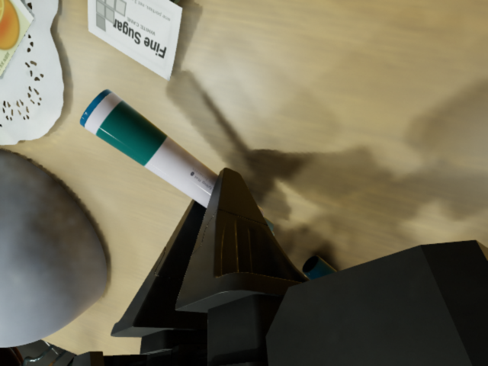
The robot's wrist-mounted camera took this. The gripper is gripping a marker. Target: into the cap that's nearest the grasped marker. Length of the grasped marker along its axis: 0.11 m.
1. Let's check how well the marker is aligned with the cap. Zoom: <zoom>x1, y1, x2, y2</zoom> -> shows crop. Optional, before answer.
<zoom>240, 220, 340, 320</zoom>
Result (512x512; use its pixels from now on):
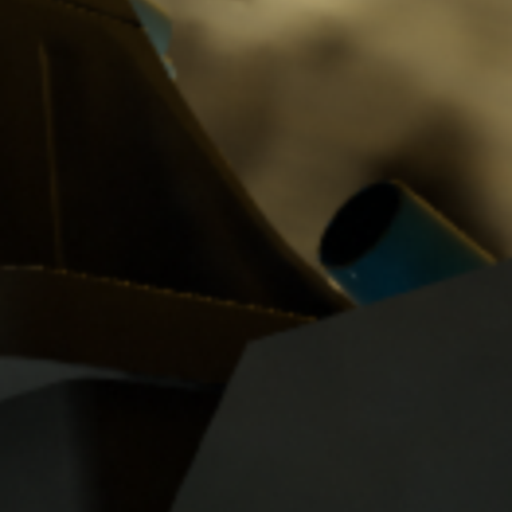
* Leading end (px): (170, 81)
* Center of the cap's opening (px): (359, 223)
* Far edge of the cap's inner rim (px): (341, 207)
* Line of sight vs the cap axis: 64°
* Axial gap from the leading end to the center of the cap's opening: 30 mm
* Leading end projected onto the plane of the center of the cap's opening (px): (358, 259)

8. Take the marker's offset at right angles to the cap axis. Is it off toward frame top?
No

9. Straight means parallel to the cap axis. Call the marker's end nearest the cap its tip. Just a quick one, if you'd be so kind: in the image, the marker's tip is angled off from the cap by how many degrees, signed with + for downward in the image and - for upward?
-6°

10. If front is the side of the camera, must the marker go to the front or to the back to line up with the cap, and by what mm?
To the back, 6 mm.

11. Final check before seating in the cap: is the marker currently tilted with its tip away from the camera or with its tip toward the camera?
It is tilted with its tip 14° away from the camera.

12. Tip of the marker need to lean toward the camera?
Yes
